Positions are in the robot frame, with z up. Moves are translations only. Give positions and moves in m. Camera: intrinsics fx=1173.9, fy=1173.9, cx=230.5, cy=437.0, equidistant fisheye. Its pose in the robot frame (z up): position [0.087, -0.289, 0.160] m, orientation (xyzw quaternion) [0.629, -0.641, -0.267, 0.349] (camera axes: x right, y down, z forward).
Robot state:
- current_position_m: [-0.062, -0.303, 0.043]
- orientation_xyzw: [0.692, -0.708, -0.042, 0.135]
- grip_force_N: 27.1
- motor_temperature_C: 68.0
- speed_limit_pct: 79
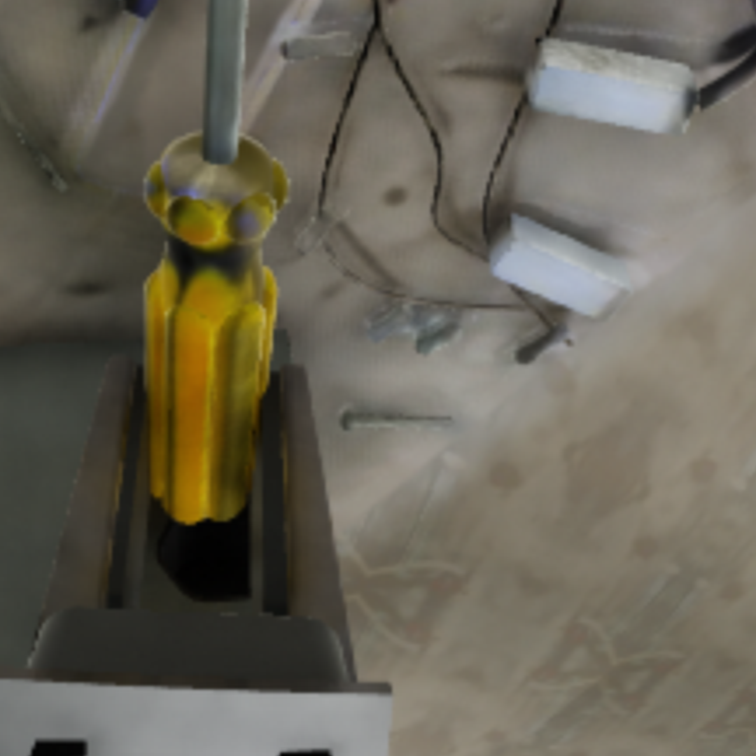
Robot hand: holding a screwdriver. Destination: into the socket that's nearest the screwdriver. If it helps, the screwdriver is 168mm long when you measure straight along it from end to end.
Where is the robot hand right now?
[-0.062, -0.303, 0.043]
